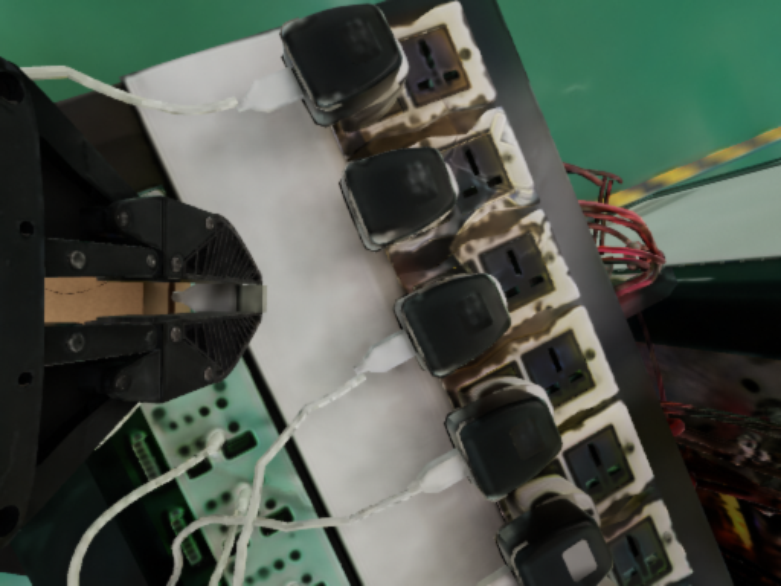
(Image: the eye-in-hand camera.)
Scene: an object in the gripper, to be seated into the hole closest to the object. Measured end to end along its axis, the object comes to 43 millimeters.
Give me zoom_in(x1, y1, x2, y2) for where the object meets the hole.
zoom_in(130, 220, 290, 380)
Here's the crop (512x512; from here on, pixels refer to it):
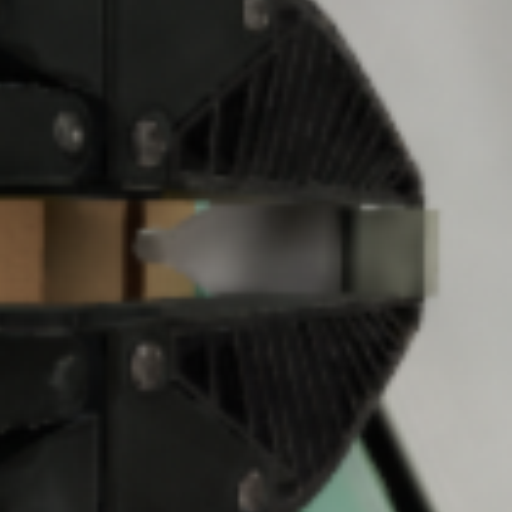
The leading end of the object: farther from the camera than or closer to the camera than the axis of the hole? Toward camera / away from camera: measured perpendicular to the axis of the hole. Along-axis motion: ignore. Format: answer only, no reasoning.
closer
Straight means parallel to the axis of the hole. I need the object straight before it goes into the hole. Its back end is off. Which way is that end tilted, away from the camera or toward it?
Toward the camera.
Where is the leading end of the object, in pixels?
[145, 246]
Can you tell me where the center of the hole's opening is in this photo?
[134, 257]
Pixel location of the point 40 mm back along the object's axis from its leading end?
[411, 252]
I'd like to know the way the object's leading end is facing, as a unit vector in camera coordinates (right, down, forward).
[-0.99, -0.02, 0.14]
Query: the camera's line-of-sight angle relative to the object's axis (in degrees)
55°
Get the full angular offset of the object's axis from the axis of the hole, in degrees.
22°
